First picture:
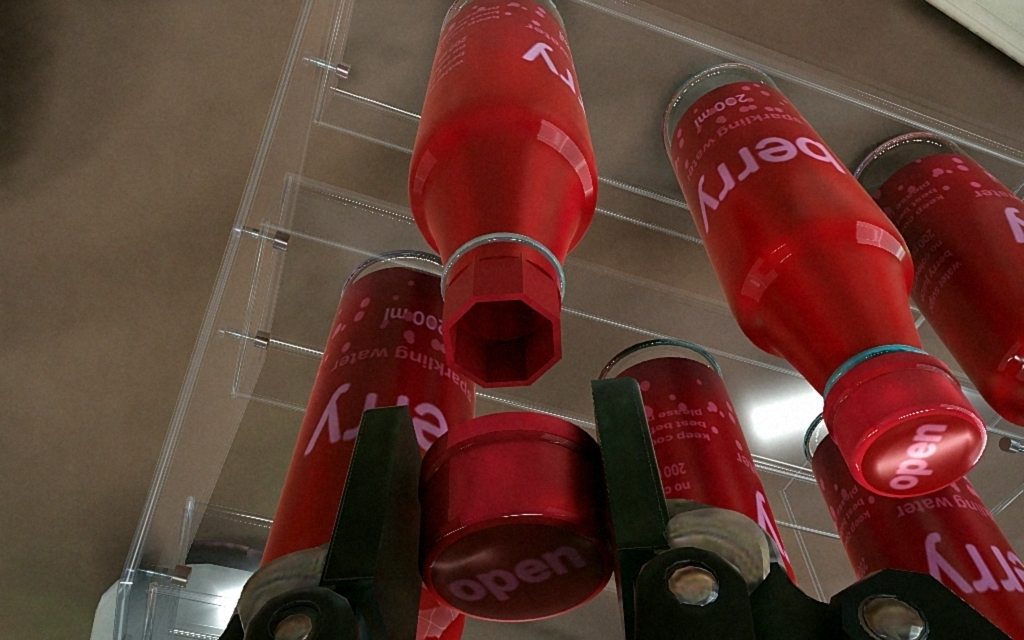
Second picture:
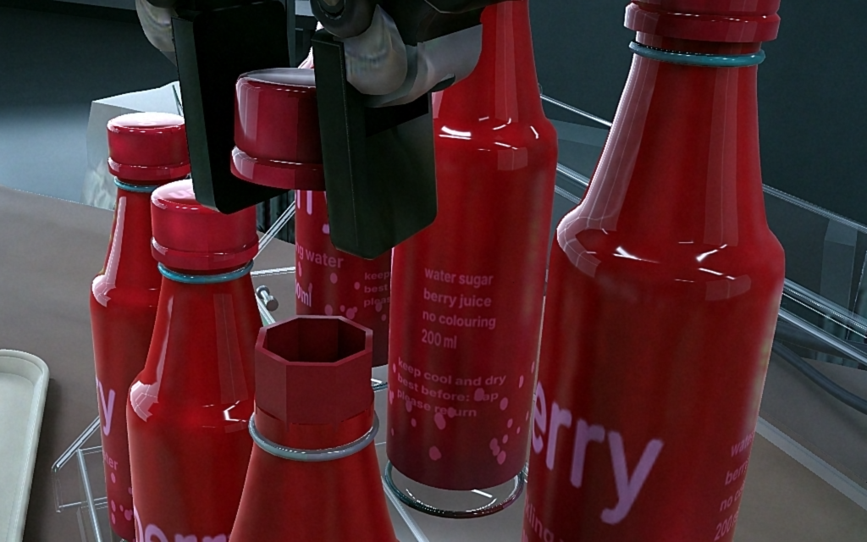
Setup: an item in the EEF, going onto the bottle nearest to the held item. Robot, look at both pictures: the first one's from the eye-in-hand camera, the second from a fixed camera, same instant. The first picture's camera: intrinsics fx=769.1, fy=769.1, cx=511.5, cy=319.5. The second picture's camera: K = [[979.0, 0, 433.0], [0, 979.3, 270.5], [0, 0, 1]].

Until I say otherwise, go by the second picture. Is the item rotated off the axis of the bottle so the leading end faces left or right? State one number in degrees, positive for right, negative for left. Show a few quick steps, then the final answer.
Leading end at (311, 172)
10 mm back along its center line: (313, 118)
If it were straight, that would be at (311, 119)
The difference has a component of 1.9 px right
At about 5.57 px/mm, that's 1.9 / 5.57 = 0.3 mm
Its tail end leans asin(0.3 / 10) = 2° that way, so its leading end points left
Answer: -2
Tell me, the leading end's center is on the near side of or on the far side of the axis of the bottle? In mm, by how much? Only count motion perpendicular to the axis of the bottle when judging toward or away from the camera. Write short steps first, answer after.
The second picture: leading end at (311, 172), bottle at (315, 339)
The first picture: leading end at (513, 475), bottle at (502, 342)
Let g be the gap along the axis, d the offset away from the second picture's camera, and s the offset to the right in the second picture
s ≈ -0.8 mm
In the second picture it looks 30.7 mm out along the axis: 0.9 g + 0.44 d = 30.7
In the first picture it looks 1.8 mm across the axis (right is positive): 0.8 d - 0.6 s = 1.8
Solving: g = 33.3 mm, d = 1.6 mm
Answer: Far side, 1.6 mm
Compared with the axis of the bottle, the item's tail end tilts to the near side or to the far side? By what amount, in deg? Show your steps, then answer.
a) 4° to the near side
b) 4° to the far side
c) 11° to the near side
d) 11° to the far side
If it were straight, the item would be seen about 74° from end-on
It's seen about 78° from end-on
Its tail end leans 78 - 74 = 4° to the far side, so its leading end points to the near side
Answer: b
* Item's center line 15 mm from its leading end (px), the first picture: (517, 560)
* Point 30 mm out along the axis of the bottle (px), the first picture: (501, 458)
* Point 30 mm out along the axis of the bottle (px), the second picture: (315, 192)
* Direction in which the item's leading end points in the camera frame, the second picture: [-0.07, 0.95, 0.30]
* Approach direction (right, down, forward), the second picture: [-0.05, 0.93, 0.37]
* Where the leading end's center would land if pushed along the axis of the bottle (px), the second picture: (311, 335)
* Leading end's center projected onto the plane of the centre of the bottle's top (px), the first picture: (511, 344)
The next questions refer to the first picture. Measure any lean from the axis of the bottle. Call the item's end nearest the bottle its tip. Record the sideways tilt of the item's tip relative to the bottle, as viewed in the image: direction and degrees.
Left, 2°
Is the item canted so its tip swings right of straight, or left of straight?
Left
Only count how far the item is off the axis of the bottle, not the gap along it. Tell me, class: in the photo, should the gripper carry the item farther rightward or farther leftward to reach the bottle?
It should carry it farther leftward.
